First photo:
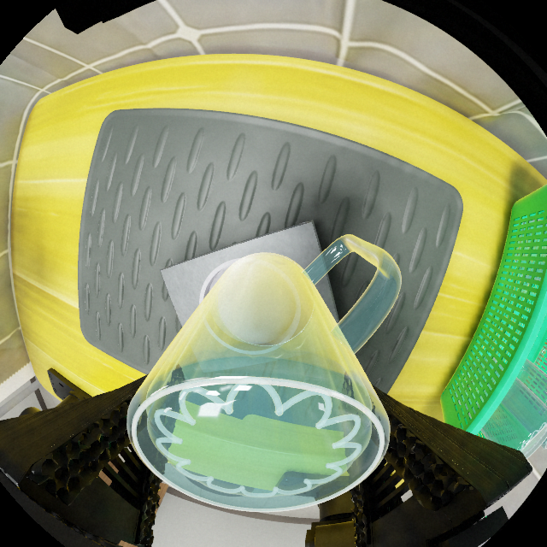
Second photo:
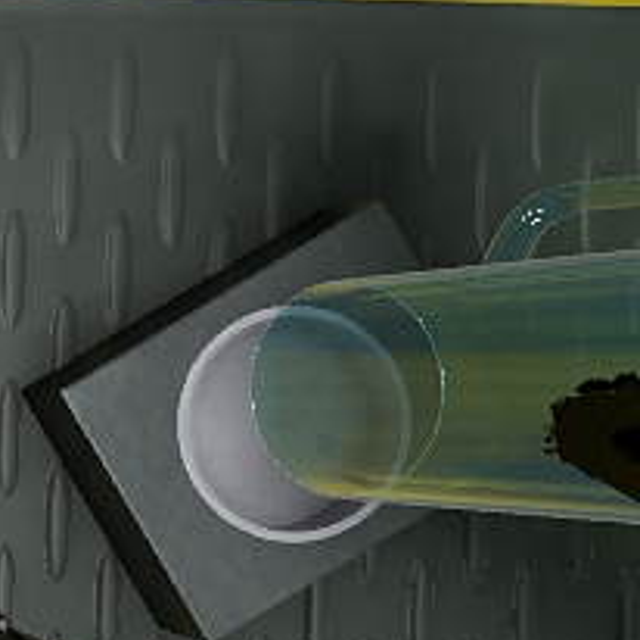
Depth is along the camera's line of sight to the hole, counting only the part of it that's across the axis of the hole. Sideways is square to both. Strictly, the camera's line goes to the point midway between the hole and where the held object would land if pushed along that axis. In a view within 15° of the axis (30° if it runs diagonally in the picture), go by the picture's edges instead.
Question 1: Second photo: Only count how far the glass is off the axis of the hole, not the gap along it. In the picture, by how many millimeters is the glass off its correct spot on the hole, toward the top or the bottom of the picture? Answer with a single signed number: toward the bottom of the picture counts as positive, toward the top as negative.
-13 mm

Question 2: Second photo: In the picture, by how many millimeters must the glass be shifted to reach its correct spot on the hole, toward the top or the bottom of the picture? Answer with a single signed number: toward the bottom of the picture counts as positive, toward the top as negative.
+13 mm

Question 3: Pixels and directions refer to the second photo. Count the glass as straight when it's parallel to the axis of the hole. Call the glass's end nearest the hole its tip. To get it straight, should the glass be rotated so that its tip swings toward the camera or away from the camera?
Away from the camera

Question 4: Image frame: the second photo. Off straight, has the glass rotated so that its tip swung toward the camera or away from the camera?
Toward the camera

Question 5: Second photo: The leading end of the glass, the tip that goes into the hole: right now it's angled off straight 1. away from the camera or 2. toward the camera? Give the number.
2

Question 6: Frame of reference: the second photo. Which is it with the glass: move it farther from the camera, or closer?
Move it closer to the camera, 12 mm.

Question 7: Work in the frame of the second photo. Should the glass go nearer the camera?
Yes
